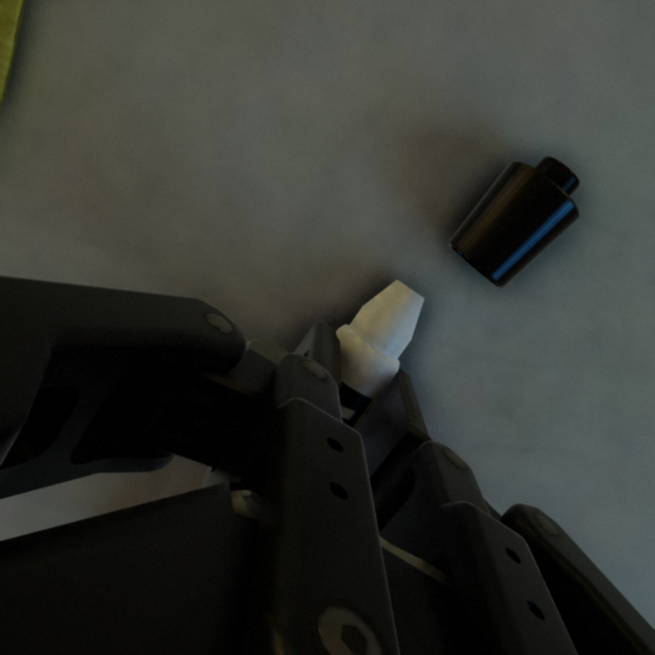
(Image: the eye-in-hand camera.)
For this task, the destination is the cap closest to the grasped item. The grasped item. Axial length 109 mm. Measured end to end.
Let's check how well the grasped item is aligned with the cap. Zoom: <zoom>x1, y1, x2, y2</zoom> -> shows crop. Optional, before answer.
<zoom>320, 180, 600, 460</zoom>
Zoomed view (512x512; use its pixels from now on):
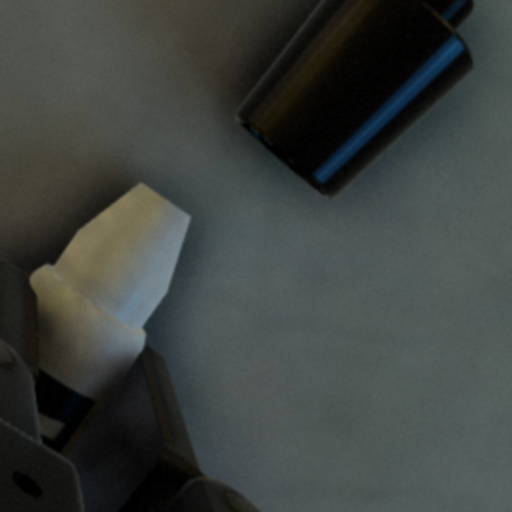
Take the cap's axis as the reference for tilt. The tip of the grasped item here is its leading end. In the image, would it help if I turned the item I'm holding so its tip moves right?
Yes
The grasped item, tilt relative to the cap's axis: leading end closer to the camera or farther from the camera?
farther
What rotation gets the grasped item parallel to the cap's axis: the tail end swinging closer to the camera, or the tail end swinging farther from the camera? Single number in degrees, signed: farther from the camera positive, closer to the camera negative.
3
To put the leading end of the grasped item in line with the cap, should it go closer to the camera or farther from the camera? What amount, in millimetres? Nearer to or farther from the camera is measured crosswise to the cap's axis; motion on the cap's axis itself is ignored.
Hard to tell from this view: probably between 10.0 mm closer and 3.0 mm farther. A closer look or another angle would help.
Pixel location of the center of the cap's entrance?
(282, 157)
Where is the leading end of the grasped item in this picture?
(166, 199)
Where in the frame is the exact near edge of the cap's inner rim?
(285, 156)
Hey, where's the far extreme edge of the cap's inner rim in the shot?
(279, 158)
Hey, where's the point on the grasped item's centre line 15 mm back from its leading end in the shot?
(101, 291)
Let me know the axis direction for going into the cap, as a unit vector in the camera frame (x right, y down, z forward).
[0.64, -0.74, -0.20]
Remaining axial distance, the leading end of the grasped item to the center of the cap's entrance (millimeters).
13.7 mm
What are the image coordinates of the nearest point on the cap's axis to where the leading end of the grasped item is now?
(208, 238)
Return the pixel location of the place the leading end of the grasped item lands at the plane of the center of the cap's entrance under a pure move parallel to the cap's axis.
(237, 119)
